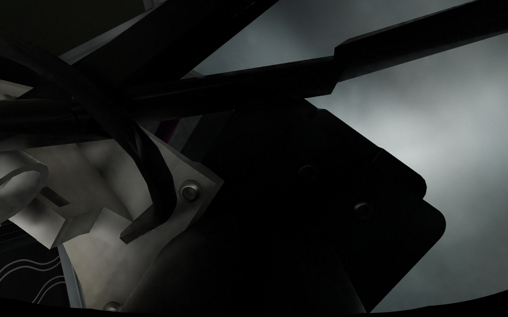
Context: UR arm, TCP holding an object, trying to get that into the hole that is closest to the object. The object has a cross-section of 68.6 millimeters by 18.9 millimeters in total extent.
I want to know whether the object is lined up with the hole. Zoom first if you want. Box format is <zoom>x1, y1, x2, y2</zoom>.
<zoom>90, 0, 310, 220</zoom>
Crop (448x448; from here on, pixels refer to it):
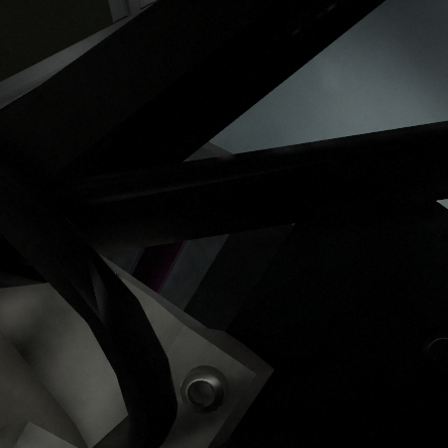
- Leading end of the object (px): (207, 285)
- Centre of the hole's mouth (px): (142, 288)
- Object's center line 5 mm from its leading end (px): (218, 293)
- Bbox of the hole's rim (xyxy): [86, 206, 197, 364]
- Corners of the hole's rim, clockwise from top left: (166, 206), (197, 214), (123, 357), (86, 364)
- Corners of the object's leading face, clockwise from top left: (247, 197), (267, 205), (173, 358), (146, 366)
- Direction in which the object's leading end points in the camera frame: [-0.80, -0.58, 0.15]
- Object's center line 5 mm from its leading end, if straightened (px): (218, 293)
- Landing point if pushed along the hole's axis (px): (142, 237)
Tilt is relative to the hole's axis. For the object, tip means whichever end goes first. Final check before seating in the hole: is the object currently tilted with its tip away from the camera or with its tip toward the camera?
It is tilted with its tip 4° toward the camera.
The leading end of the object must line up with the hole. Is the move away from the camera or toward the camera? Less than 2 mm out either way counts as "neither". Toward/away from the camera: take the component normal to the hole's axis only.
Away
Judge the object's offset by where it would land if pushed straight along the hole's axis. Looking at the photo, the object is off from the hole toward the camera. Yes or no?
Yes
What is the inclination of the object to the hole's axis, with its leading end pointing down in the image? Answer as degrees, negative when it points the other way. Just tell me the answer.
-1
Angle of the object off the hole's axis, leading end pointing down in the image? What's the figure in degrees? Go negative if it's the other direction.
-1
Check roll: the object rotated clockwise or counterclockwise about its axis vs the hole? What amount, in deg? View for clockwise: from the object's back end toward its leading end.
Clockwise, 1°
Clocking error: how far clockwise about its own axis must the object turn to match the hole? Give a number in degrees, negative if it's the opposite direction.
-1
